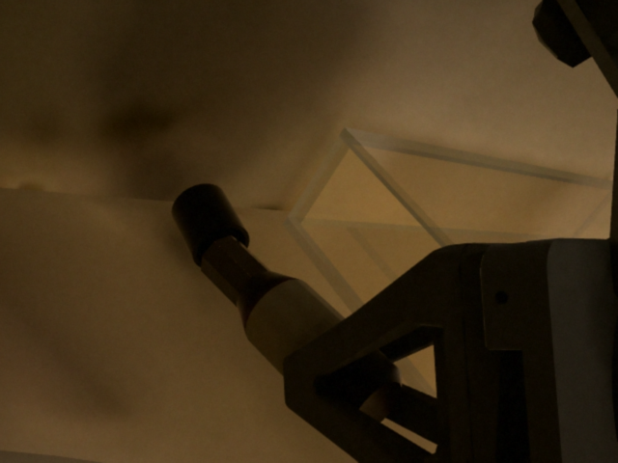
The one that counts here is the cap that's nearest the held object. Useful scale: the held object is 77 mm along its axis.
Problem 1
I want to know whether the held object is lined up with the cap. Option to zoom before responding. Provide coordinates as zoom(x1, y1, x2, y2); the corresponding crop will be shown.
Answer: zoom(150, 200, 360, 410)
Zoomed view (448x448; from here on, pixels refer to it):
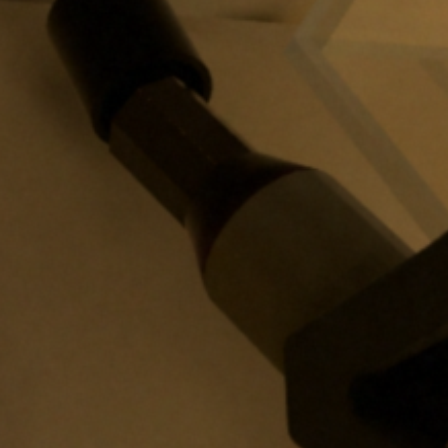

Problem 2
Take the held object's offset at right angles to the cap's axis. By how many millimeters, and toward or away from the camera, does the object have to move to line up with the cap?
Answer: 4.6 mm away from the camera.

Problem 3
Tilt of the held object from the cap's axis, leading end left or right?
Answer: left

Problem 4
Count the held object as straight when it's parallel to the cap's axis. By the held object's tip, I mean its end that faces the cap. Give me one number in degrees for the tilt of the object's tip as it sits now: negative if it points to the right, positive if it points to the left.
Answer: +14°
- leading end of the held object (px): x=151, y=120
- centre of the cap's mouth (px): x=152, y=102
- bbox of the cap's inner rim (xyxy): [100, 59, 203, 143]
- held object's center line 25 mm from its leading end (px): x=246, y=213
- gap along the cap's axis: 7.5 mm
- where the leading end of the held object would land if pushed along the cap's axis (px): x=134, y=89
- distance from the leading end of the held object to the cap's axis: 4.9 mm
